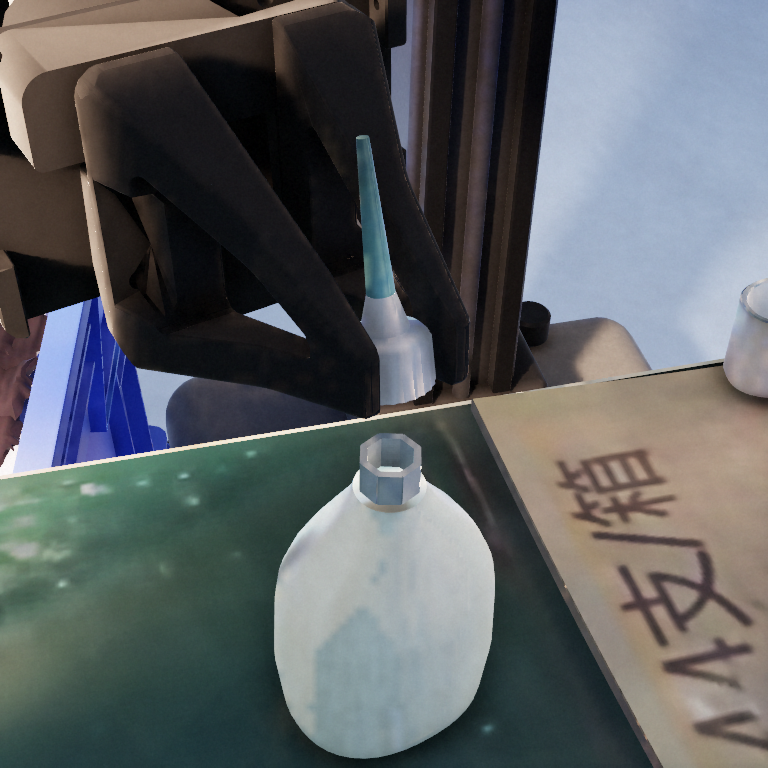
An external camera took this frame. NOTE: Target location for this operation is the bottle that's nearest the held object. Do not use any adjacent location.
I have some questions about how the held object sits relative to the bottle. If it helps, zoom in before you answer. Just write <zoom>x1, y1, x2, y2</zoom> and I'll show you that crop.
<zoom>190, 220, 560, 590</zoom>
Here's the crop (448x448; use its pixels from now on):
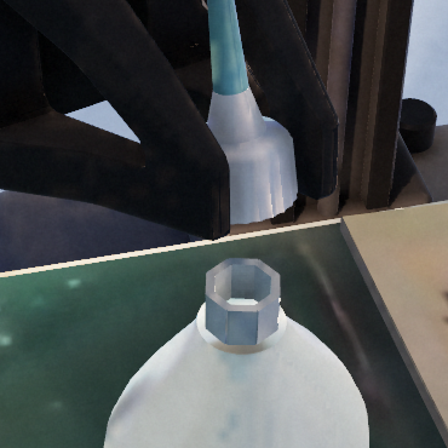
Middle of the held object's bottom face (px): [244, 199]
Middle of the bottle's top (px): [243, 284]
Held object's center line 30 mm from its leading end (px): [222, 13]
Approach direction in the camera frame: [-0.02, 0.74, 0.67]
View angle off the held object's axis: 62°
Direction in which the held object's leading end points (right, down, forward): [0.10, 0.87, 0.47]
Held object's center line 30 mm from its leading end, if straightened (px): [249, 37]

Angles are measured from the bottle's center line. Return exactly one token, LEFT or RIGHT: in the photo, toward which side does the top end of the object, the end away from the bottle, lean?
LEFT

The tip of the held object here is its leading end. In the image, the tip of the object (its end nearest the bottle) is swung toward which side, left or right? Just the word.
right

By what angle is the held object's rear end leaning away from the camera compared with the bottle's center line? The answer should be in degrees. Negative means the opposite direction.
14

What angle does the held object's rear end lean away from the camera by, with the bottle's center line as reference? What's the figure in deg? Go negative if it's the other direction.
14

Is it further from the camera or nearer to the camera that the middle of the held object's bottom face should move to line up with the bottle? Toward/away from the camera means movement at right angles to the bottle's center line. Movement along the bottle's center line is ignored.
Nearer

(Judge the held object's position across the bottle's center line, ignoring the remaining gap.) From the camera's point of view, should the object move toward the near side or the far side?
Toward the near side.
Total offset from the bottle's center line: 1.8 mm
